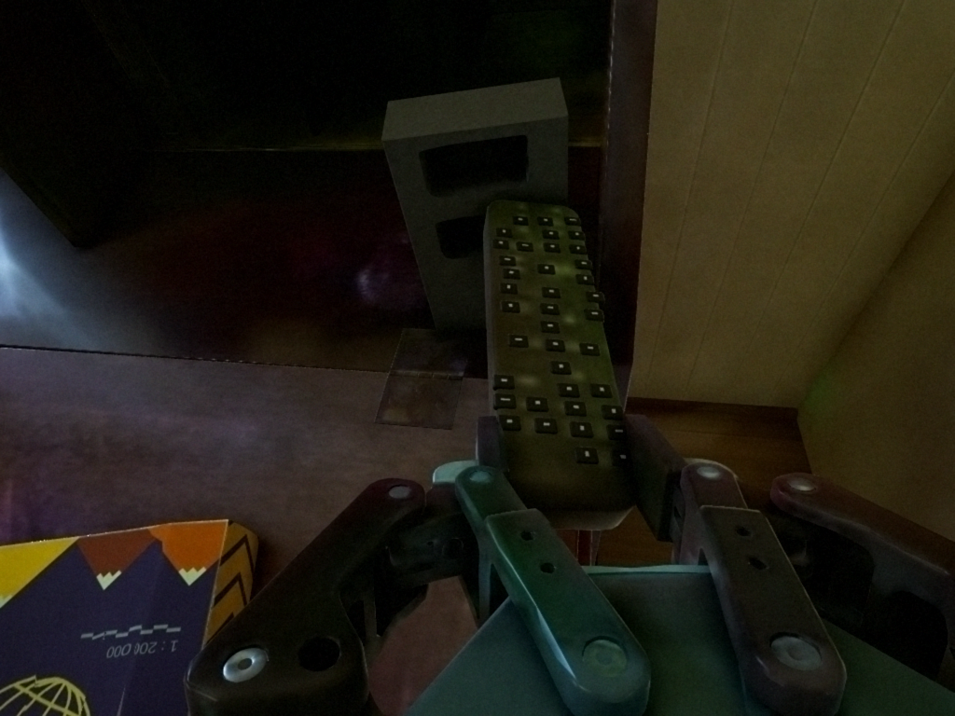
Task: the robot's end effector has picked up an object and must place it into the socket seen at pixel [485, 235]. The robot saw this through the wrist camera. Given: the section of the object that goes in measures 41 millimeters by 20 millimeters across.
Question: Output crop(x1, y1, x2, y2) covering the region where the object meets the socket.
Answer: crop(270, 20, 720, 470)
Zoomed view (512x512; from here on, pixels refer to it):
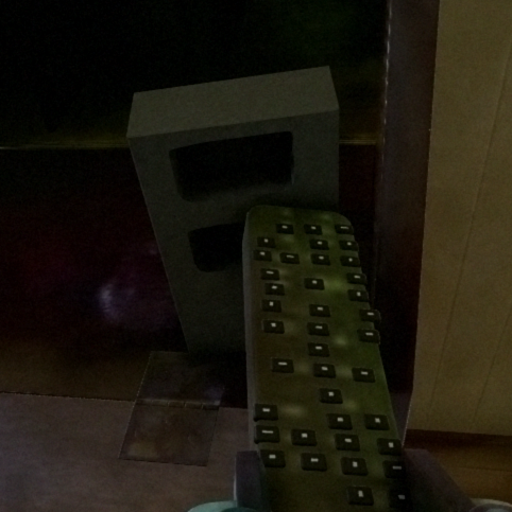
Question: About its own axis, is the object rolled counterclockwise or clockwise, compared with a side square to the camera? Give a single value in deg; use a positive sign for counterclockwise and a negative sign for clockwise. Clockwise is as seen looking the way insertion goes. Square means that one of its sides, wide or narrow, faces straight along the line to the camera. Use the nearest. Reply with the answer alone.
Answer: -18
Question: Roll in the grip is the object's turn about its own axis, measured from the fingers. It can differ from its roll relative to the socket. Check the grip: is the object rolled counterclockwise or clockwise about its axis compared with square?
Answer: Clockwise
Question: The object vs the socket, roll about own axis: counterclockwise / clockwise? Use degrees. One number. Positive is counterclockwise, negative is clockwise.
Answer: -15
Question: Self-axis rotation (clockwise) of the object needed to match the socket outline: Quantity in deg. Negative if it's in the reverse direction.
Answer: -15
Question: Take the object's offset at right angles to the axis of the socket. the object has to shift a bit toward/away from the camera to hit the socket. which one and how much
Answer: away, 9.5 mm
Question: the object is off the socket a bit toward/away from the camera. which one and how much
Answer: toward, 9.5 mm
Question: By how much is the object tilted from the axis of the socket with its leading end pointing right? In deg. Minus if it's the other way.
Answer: 0
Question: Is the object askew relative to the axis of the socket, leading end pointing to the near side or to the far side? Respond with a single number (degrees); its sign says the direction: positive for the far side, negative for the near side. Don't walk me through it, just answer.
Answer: 1
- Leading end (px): (294, 225)
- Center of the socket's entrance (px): (245, 246)
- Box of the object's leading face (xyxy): [250, 203, 339, 245]
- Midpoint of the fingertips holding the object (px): (327, 480)
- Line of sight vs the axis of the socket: 39 degrees
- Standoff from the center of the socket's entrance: 2.1 mm
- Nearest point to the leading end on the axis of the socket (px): (245, 249)
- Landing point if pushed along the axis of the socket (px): (293, 222)
